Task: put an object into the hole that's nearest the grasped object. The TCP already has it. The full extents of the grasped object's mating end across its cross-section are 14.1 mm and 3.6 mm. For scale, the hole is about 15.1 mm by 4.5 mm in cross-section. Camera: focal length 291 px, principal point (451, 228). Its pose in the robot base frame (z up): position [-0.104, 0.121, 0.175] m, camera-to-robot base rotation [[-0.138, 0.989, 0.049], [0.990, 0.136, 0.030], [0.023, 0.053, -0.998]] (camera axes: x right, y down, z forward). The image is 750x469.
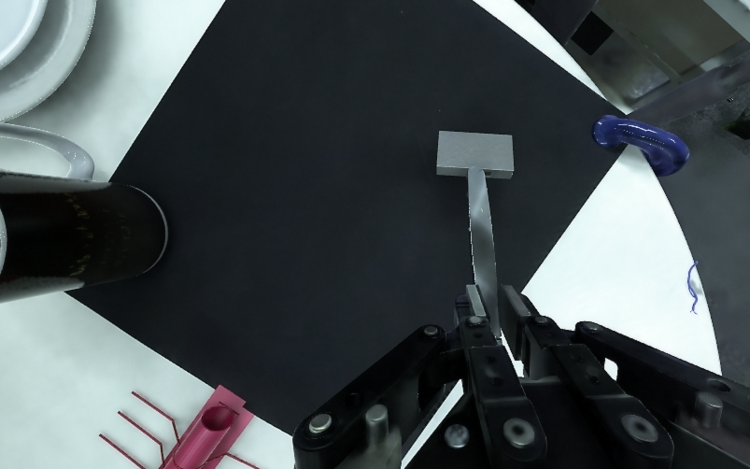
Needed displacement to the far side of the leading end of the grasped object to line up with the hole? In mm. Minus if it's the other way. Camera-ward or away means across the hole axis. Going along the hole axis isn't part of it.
10
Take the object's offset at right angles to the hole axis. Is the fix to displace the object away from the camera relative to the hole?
Yes
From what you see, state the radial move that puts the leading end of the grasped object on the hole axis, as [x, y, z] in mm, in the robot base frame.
[3.8, 5.7, -8.3]
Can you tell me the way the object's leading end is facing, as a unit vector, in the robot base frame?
[-0.86, -0.15, -0.48]
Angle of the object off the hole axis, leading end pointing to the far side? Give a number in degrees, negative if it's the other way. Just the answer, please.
1
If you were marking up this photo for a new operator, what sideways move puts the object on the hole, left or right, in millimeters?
Right, 4 mm
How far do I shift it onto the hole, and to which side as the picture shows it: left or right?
4 mm to the right
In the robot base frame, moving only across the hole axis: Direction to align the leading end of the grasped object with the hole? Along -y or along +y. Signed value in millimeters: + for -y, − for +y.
-6
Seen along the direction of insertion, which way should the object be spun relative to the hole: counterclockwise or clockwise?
It should be spun counterclockwise.
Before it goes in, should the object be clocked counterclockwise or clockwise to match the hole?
counterclockwise
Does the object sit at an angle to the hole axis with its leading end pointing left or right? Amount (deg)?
5° left
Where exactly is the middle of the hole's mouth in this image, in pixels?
(480, 173)
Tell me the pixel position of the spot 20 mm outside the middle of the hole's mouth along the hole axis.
(480, 196)
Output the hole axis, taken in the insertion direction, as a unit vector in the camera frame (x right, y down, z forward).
[0.04, -0.91, 0.41]
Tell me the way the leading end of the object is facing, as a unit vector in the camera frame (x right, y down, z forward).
[-0.04, -0.90, 0.43]
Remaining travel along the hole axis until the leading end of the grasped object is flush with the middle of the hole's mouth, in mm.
2 mm
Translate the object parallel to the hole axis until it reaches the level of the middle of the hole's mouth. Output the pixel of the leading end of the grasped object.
(474, 165)
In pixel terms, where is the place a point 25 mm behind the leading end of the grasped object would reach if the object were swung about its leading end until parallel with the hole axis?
(474, 198)
